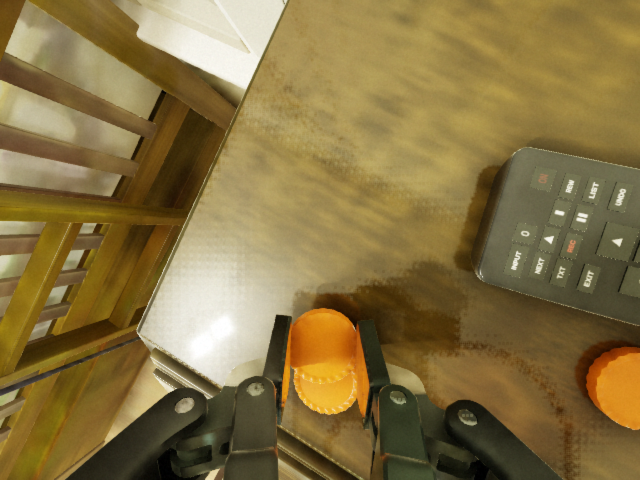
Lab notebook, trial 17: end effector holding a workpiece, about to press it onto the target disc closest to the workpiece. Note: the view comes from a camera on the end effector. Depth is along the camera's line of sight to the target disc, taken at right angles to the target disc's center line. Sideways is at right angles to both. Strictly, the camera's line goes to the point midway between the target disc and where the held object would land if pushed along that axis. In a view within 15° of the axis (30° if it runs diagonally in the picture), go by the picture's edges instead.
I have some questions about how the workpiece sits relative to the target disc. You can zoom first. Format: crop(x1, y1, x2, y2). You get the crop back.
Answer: crop(210, 190, 460, 440)
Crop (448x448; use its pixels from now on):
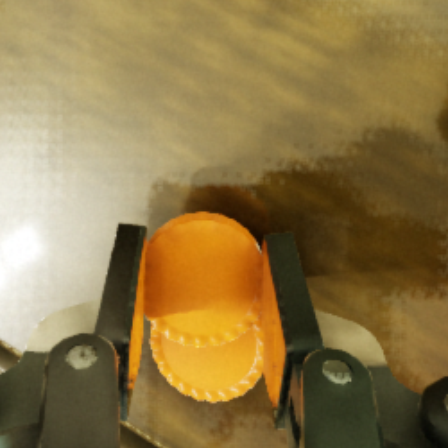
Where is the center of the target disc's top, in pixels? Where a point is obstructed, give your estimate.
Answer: [207, 344]
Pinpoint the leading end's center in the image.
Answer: [202, 273]
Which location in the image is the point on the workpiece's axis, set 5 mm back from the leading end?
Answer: [202, 281]
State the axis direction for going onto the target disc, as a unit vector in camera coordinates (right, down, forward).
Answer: [0.18, -0.05, 0.98]
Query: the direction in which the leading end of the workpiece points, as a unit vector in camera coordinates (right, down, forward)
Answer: [0.00, -0.09, 1.00]
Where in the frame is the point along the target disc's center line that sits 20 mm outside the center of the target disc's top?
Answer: [193, 386]
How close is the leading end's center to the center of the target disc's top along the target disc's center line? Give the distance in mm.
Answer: 6 mm
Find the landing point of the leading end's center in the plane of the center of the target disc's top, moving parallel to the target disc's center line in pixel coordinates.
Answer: [206, 264]
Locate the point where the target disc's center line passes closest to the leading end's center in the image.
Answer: [203, 356]
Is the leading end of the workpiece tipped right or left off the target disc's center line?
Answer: Left
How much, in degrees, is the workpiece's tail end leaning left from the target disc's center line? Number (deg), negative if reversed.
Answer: -11
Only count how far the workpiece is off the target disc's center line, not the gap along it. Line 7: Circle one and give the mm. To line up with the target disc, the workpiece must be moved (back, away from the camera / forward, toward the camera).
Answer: Back, away from the camera, 20 mm
